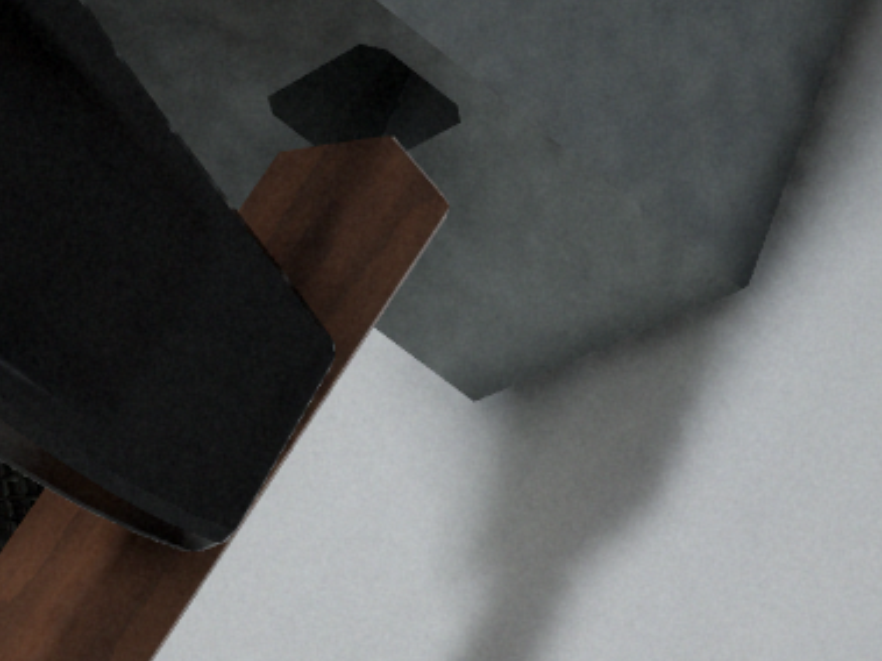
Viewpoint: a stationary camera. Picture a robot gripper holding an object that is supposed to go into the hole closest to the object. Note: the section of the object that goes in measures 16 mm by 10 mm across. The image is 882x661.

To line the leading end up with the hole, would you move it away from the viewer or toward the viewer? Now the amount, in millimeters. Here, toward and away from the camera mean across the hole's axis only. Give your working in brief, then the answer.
Leading end at (370, 172), hole at (363, 109)
Gap along the axis ≈ 6.7 mm
Pushed straight in, it lands at (396, 113)
Its miss has a component of 10.0 px toward the viewer
Scale that way ≈ 6.5 px/mm
Offset = 10.0 / 6.5 = 1.5 mm
Answer: 1.5 mm away
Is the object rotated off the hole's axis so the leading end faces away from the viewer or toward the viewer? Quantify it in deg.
4° toward
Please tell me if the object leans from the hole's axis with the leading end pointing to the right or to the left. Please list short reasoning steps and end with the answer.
Leading end at (370, 172)
50 mm back along its center line: (62, 624)
If it were straight, that would be at (155, 657)
The difference has a component of 99.1 px to the left
At about 12.6 px/mm, that's 99.1 / 12.6 = 7.9 mm
Its back end leans asin(7.9 / 50) = 9° that way, so its leading end points to the right
Answer: right
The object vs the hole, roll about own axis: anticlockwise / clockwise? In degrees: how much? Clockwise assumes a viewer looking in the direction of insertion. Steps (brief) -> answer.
Across its leading end, its midline runs from (335, 131) to (404, 212)
Matched to the hole, that would run from (329, 133) to (410, 210)
So it's rolled about 10° clockwise
Answer: 10° clockwise
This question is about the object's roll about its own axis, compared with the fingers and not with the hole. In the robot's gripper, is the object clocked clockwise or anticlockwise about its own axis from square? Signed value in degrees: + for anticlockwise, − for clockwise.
-12
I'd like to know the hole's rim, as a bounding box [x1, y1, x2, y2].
[257, 37, 472, 177]
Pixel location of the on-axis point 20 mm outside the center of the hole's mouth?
(282, 289)
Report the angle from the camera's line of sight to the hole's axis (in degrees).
56
